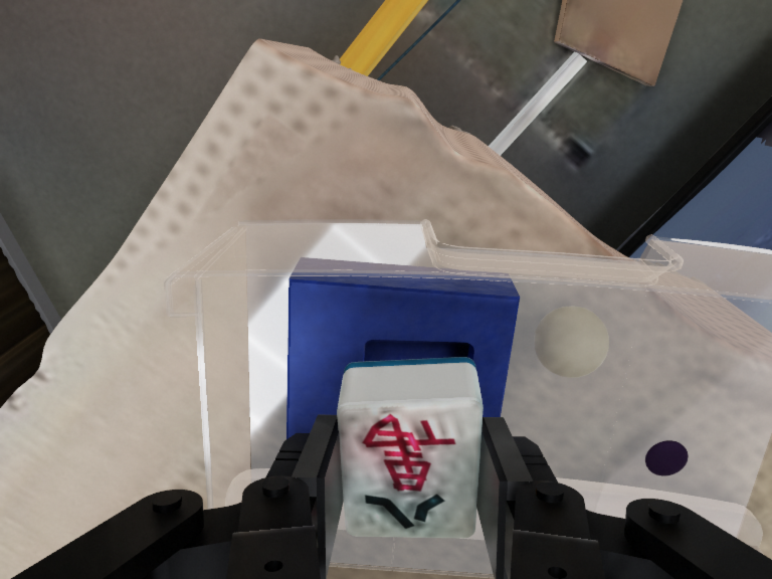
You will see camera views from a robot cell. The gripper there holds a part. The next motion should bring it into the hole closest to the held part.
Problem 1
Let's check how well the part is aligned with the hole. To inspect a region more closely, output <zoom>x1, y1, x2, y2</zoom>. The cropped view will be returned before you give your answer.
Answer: <zoom>190, 140, 620, 570</zoom>
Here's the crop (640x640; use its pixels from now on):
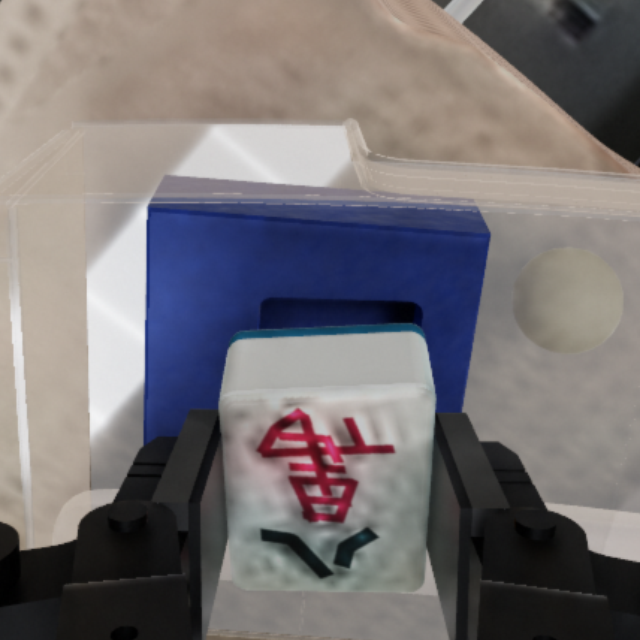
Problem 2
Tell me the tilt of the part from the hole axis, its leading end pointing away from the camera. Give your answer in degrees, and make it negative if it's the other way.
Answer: -6
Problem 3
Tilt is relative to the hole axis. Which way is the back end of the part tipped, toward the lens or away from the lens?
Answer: Away from the lens
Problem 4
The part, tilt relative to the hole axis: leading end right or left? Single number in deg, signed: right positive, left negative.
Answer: 0
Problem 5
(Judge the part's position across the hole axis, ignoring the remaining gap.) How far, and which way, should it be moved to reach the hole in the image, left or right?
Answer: 1.2 mm right
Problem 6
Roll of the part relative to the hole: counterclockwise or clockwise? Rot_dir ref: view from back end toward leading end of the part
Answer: Counterclockwise
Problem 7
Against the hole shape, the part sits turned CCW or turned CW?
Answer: CCW
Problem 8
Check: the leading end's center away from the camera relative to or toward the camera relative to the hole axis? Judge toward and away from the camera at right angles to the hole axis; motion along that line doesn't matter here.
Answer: Toward
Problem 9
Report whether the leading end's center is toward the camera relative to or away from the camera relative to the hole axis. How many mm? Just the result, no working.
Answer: 11.5 mm toward
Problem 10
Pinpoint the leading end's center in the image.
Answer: (326, 423)
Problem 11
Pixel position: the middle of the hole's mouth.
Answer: (332, 389)
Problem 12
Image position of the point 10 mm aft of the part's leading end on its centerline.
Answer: (326, 460)
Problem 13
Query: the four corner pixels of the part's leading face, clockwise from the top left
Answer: (227, 320), (425, 320), (415, 514), (240, 513)
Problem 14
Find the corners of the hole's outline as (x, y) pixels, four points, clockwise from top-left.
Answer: (259, 290), (424, 303), (399, 482), (247, 470)
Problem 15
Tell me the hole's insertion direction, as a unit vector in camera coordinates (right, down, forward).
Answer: [0.03, -0.35, 0.94]
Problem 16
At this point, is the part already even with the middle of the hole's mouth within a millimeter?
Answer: No
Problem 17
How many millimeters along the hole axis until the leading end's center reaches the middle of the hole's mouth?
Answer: 30.4 mm
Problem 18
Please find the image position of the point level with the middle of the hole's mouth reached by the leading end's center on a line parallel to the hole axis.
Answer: (326, 343)
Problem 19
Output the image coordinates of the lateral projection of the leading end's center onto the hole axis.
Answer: (334, 475)
